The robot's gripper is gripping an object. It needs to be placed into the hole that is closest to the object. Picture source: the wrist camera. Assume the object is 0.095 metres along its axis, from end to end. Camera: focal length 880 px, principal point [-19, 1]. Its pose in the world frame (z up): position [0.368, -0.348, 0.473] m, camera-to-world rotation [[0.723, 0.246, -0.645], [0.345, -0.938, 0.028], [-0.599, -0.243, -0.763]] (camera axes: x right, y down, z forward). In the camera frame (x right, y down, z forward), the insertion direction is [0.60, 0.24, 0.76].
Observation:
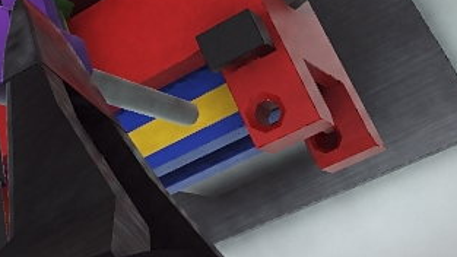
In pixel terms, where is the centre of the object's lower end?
[194, 116]
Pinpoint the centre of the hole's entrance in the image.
[265, 112]
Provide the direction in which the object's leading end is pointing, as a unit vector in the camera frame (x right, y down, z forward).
[0.58, 0.23, 0.78]
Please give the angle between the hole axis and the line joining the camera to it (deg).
21.1
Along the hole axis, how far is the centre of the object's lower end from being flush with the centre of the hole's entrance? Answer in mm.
43 mm
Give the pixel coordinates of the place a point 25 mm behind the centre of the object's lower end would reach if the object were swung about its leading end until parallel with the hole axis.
[150, 100]
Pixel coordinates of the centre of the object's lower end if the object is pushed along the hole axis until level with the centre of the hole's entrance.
[256, 137]
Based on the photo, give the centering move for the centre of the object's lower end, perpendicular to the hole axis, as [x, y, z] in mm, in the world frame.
[-0.1, 7.8, 0.0]
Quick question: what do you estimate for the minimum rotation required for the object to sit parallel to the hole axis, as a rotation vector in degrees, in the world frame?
[-1, -2, 0]
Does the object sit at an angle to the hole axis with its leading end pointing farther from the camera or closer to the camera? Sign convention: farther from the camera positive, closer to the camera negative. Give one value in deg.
1.5
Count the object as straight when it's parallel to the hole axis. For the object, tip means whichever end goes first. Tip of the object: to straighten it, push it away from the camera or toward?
Toward
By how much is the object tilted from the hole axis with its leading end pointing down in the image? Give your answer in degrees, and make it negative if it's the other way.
-0.6
